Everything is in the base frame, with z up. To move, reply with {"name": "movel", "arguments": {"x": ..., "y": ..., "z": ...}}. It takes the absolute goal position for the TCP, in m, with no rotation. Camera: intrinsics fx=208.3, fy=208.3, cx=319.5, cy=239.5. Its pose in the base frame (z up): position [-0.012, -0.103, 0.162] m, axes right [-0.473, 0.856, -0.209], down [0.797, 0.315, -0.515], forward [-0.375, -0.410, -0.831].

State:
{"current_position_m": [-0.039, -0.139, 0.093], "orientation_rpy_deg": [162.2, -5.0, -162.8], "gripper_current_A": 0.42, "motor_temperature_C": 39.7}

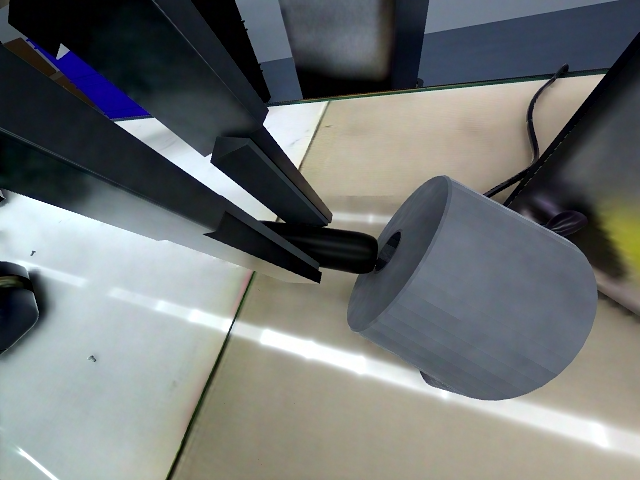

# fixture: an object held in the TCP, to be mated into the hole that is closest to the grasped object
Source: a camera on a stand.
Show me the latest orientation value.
[162.2, -5.0, -162.8]
